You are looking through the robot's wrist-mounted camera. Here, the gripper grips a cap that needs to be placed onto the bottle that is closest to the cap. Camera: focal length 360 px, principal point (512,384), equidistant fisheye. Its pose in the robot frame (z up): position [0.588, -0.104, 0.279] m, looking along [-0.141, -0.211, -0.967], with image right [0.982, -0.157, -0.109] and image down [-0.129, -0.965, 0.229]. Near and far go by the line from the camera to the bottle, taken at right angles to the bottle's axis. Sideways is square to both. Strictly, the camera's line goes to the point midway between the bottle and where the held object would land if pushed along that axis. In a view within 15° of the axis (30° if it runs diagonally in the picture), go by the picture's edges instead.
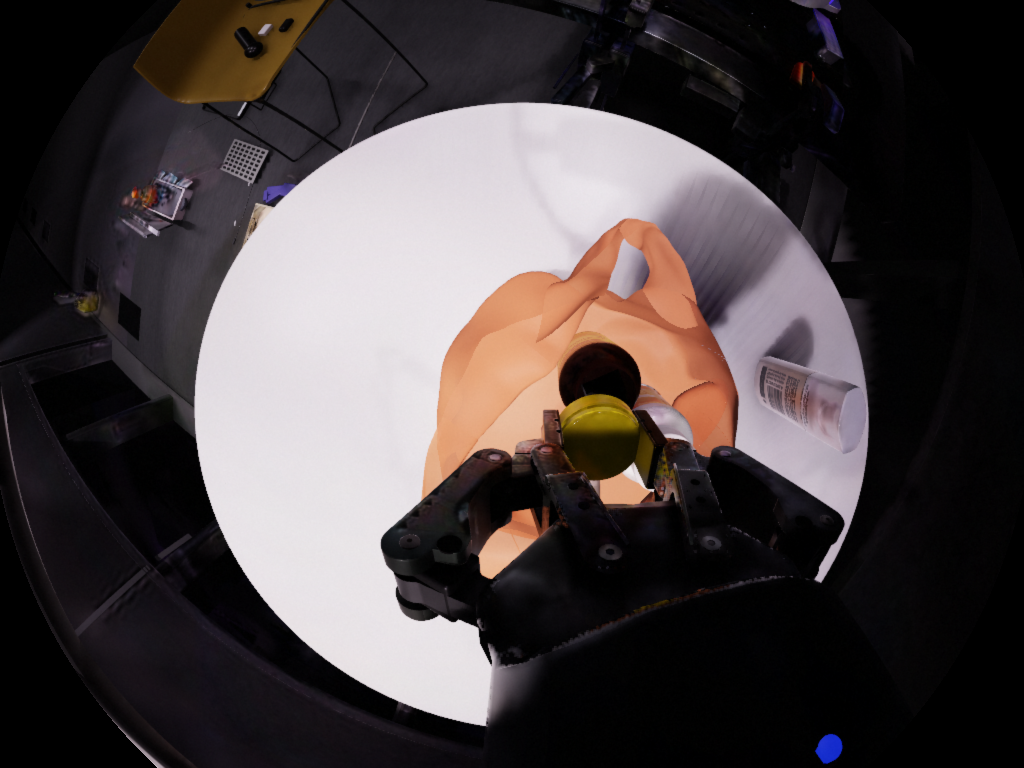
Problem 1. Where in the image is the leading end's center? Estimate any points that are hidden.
(595,431)

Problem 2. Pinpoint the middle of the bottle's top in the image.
(607,396)

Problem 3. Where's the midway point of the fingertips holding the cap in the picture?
(593,428)

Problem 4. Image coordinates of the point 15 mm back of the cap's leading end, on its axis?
(600,449)

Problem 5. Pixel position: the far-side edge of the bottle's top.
(617,422)

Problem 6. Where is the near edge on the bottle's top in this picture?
(595,368)

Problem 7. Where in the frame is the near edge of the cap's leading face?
(580,398)

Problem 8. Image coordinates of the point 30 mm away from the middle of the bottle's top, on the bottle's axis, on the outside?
(616,414)

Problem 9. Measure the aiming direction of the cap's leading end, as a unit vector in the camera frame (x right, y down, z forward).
[0.05, -0.43, 0.90]

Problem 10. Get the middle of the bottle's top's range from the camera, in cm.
18.9 cm

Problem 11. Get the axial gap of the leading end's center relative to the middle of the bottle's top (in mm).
18 mm

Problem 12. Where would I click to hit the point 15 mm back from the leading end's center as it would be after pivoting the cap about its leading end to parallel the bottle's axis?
(599,443)

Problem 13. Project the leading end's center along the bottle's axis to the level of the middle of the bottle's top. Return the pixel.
(591,419)

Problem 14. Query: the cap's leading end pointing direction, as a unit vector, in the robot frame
[-0.02, 0.21, -0.98]

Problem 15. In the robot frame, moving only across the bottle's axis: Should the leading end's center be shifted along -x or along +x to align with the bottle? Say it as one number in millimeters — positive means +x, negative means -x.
9

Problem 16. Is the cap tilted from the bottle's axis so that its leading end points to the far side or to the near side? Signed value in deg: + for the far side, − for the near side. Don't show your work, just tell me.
-12

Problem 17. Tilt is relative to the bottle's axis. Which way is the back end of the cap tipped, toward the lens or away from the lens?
Away from the lens

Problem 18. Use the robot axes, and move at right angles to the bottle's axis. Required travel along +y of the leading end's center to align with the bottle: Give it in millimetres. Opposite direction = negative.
11

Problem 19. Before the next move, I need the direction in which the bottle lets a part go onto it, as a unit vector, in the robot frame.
[0.00, 0.00, -1.00]

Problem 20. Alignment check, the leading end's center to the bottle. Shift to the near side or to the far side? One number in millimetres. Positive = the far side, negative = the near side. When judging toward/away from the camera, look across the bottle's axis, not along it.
-8

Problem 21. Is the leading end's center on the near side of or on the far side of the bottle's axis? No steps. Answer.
far side

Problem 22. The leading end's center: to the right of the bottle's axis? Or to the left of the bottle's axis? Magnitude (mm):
left, 12 mm

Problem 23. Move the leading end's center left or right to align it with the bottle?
right
